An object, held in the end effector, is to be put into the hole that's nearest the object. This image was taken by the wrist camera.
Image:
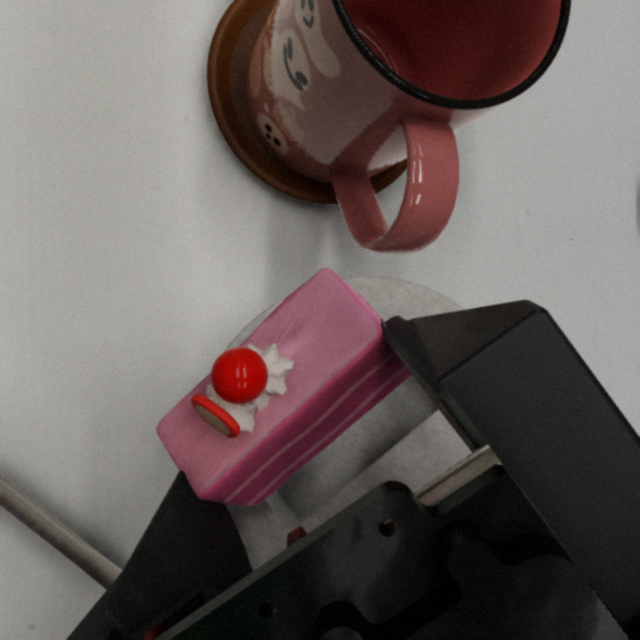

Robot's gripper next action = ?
Swing the object's tail end 4 degrees right and 9 degrees up in the image, pivoting on its leading end. Turn it 2 degrees counterclockwise, as seen from its tail end. Move the object 3 mm right and 2 mm down in the image. Then push it straight in.
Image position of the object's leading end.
(309, 405)
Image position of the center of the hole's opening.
(343, 432)
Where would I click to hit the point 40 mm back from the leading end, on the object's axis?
(246, 383)
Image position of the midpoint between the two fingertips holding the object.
(316, 428)
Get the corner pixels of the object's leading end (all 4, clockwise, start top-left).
(210, 443), (365, 299), (423, 364), (256, 514)
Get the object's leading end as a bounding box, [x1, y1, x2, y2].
[210, 299, 423, 514]
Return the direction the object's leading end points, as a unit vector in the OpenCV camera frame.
[0.38, 0.25, 0.89]
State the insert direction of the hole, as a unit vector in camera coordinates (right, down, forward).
[0.32, 0.40, 0.86]
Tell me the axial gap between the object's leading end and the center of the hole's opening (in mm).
26 mm
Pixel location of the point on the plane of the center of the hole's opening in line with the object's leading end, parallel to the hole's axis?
(335, 427)
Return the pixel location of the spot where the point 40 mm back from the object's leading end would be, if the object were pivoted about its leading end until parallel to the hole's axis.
(256, 359)
